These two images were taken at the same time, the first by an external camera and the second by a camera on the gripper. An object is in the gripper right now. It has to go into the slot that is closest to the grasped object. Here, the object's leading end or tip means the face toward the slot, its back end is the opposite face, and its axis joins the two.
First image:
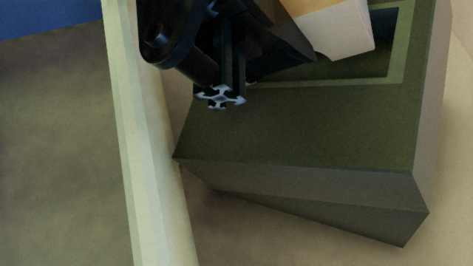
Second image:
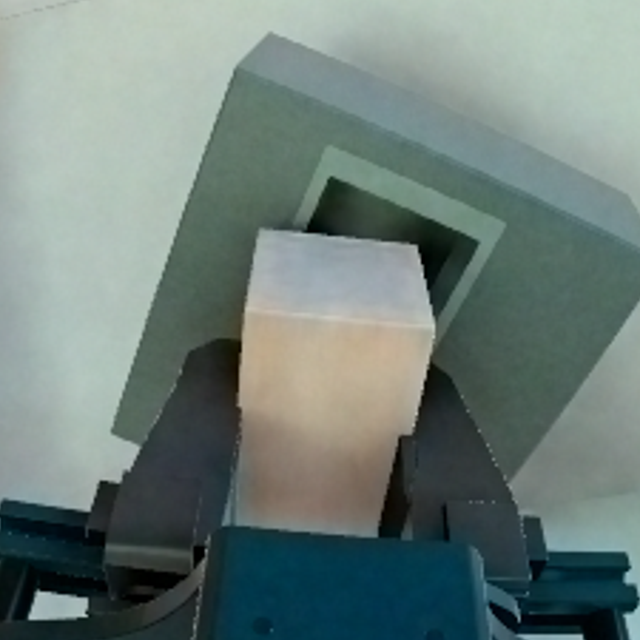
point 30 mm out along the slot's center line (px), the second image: (322, 432)
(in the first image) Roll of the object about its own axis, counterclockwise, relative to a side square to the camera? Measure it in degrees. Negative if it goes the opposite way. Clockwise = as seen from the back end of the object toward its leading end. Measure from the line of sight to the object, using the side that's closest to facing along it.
-23
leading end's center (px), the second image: (320, 371)
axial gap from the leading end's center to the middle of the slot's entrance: 3 mm
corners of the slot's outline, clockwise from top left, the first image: (251, 24), (399, 6), (386, 77), (232, 83)
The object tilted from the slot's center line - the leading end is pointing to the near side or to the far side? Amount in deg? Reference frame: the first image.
far side, 7 deg
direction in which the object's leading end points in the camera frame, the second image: [0.04, -0.49, 0.87]
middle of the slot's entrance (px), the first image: (310, 47)
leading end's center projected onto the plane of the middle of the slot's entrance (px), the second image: (322, 362)
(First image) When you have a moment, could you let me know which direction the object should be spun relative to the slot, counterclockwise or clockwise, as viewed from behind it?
Clockwise
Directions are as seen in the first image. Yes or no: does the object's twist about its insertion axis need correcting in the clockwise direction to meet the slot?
Yes
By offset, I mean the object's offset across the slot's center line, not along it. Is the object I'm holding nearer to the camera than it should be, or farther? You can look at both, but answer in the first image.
It's farther than it should be.
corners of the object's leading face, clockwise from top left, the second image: (258, 227), (417, 243), (369, 488), (239, 476)
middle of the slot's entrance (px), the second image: (341, 338)
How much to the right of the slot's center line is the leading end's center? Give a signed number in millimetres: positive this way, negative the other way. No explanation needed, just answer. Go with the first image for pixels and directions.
-5
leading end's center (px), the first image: (291, 41)
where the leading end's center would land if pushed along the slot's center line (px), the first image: (294, 46)
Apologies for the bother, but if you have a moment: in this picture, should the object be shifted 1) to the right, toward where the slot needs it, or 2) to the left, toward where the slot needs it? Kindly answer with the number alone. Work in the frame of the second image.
1
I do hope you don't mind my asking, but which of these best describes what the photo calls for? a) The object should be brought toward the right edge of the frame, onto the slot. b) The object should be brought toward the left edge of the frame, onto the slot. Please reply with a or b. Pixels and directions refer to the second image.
a
